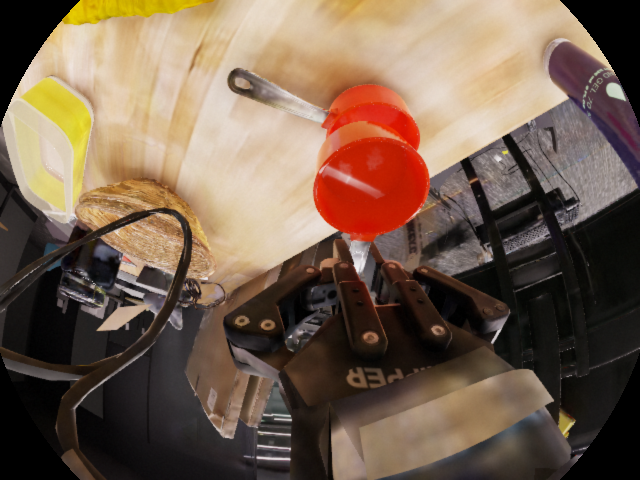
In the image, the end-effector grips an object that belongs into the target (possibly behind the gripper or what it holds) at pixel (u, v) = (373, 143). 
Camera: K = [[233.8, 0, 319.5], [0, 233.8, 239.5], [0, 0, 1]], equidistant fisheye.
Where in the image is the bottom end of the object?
[363, 165]
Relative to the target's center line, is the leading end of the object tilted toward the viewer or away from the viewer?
Away
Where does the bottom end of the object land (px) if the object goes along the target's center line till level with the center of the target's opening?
[359, 133]
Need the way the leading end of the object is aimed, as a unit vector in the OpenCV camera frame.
[-0.02, -0.71, 0.70]
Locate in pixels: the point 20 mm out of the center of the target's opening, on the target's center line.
[376, 161]
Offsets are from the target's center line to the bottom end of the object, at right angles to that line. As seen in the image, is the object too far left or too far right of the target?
Too far left
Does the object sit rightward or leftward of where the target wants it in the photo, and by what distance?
Leftward, 8.8 mm
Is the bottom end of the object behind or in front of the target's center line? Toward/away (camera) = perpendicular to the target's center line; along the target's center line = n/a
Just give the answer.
In front
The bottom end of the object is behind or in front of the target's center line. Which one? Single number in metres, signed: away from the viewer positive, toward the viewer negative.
-0.0115
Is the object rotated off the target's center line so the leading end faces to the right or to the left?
Left
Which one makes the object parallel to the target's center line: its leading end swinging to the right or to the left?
Right
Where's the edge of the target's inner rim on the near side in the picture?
[367, 104]
